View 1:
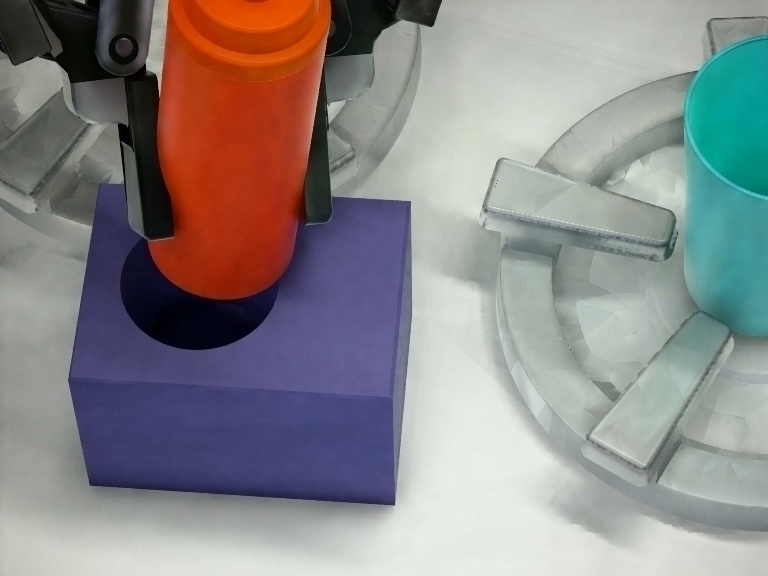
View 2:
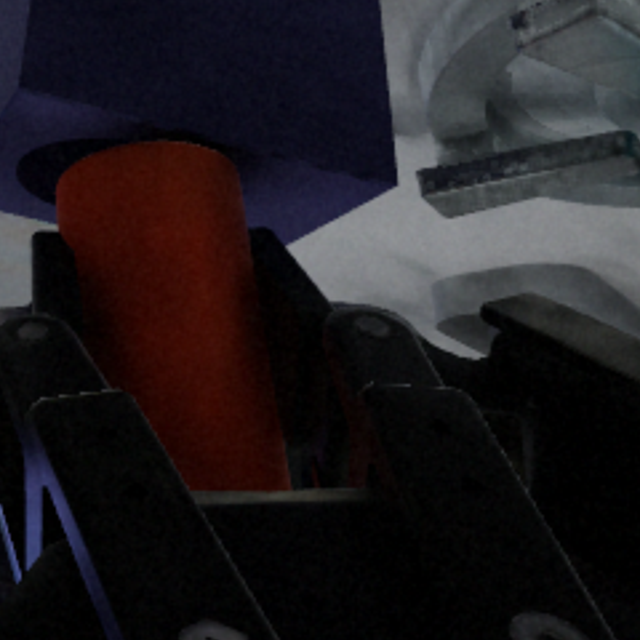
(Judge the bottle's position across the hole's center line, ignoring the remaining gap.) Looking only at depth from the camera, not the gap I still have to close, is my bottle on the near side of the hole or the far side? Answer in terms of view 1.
It's on the far side.
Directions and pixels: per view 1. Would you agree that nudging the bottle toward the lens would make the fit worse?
No
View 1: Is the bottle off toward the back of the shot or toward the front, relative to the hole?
Toward the back
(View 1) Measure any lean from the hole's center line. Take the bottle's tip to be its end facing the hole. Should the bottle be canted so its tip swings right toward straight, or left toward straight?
Right
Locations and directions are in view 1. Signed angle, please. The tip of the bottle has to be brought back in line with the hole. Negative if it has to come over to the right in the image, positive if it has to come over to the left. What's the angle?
-8.0°
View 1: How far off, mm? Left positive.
-6 mm
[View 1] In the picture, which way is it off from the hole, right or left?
right
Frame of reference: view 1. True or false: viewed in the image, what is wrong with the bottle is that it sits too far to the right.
True
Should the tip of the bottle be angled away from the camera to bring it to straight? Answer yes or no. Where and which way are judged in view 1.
yes
